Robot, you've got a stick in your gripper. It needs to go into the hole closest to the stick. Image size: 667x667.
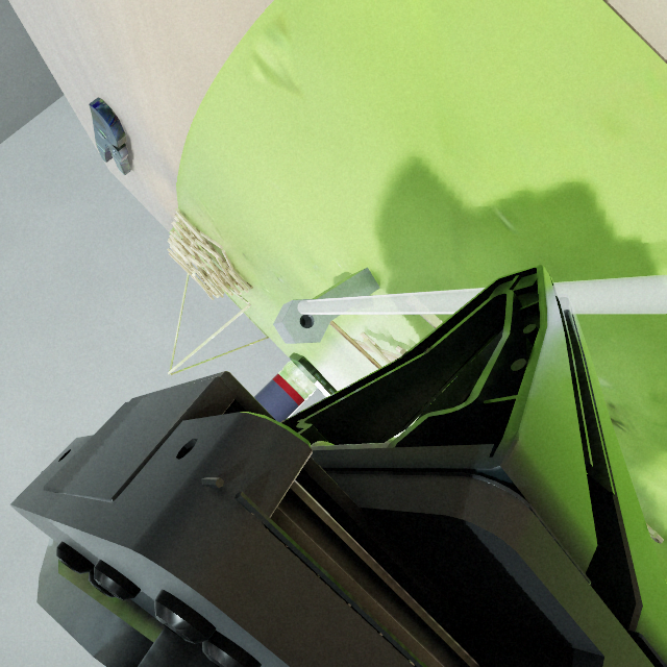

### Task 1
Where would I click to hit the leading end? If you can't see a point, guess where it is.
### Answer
[304, 307]

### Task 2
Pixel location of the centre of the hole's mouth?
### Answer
[307, 321]

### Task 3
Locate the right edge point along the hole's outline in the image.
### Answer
[314, 321]

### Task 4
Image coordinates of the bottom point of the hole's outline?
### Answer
[307, 328]

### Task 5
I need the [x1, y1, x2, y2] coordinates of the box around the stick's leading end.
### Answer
[297, 300, 310, 314]

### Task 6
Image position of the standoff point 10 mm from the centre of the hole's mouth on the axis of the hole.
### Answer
[310, 320]

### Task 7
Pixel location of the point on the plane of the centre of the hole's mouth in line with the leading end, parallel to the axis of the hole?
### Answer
[302, 307]

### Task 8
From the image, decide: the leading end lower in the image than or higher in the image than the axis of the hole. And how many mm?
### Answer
higher, 7 mm

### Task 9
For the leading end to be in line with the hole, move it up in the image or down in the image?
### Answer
down

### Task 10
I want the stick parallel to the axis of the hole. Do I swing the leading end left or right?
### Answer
right

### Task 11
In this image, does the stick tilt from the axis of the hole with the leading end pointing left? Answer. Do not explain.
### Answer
yes

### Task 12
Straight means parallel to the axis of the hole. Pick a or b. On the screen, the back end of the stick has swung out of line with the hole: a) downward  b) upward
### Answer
a

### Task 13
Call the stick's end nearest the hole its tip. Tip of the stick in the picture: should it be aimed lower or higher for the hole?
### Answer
lower
